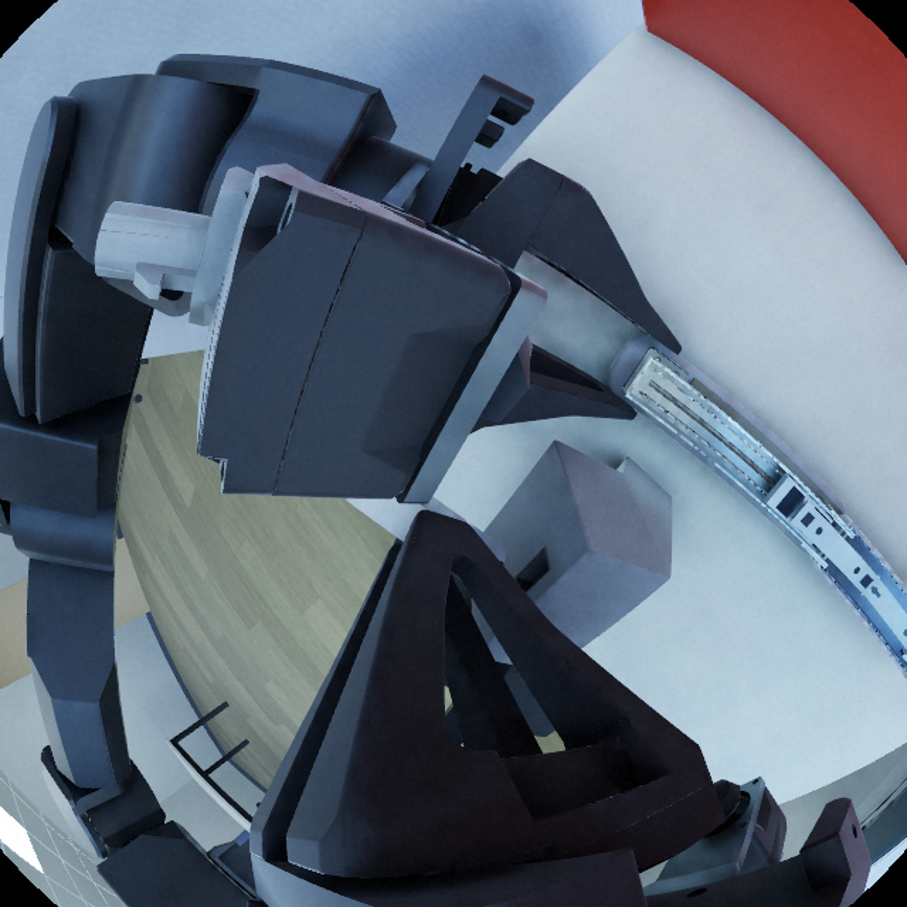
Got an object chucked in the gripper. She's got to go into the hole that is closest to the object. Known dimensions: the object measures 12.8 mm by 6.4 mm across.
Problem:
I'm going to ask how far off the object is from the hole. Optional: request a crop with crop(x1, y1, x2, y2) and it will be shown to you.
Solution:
crop(320, 400, 580, 660)
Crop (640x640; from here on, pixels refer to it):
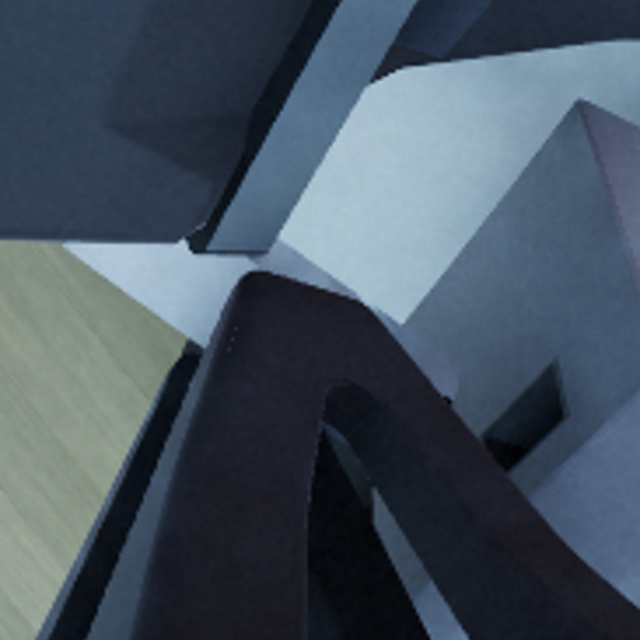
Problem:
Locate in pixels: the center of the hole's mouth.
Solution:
(521, 427)
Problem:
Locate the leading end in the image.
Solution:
(422, 418)
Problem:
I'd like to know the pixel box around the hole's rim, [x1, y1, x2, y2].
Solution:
[483, 363, 564, 488]
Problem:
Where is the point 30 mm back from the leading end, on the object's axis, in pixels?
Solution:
(193, 259)
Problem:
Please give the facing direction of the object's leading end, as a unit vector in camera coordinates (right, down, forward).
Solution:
[0.81, 0.58, 0.02]
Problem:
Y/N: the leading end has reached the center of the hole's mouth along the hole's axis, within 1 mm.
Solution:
No
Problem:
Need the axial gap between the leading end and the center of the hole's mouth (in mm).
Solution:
12.1 mm
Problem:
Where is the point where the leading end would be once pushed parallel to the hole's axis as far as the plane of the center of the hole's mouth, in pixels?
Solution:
(514, 447)
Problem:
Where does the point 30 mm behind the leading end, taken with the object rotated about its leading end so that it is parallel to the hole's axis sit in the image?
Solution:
(161, 329)
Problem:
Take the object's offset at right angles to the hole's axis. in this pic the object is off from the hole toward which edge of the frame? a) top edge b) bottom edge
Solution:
b
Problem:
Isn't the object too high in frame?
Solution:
No
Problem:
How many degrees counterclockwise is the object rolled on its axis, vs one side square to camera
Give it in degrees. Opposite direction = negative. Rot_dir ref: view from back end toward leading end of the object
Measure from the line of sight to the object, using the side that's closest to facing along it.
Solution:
-36
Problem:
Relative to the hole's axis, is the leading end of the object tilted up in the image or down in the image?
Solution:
Down
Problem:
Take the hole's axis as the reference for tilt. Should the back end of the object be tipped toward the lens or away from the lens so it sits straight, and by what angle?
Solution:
Toward the lens, 10°
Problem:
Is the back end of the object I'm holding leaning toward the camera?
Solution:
No.
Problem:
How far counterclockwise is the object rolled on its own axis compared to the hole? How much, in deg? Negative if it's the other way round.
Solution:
4
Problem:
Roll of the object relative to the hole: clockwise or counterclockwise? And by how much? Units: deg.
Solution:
Counterclockwise, 4 degrees
